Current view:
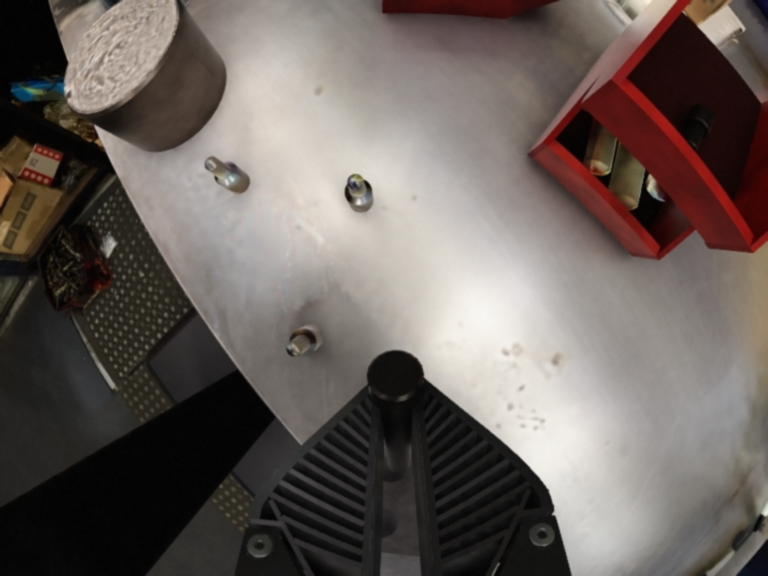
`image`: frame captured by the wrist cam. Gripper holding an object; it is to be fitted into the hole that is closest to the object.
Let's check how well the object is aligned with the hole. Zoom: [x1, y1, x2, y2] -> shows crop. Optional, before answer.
[320, 380, 460, 520]
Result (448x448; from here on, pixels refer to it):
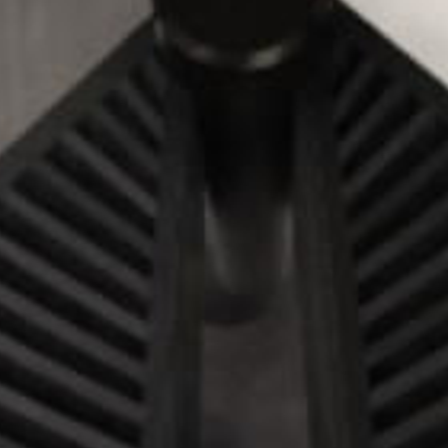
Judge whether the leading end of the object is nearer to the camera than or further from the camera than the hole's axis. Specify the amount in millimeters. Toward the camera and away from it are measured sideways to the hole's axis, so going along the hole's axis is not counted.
0.2 mm nearer
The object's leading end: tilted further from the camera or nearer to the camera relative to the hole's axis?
further
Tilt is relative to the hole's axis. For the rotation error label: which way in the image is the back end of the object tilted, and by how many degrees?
Left, 2°
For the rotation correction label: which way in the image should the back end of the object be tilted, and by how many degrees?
Right, 2°
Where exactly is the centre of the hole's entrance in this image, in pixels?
[224, 284]
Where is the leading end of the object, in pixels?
[253, 267]
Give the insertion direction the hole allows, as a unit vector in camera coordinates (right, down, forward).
[-0.01, 0.93, 0.37]
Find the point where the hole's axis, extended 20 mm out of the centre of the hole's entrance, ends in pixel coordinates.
[228, 165]
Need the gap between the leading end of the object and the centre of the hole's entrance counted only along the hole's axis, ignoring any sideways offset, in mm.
3.5
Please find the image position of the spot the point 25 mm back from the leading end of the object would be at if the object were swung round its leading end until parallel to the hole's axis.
[262, 109]
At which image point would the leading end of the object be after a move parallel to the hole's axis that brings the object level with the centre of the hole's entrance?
[252, 286]
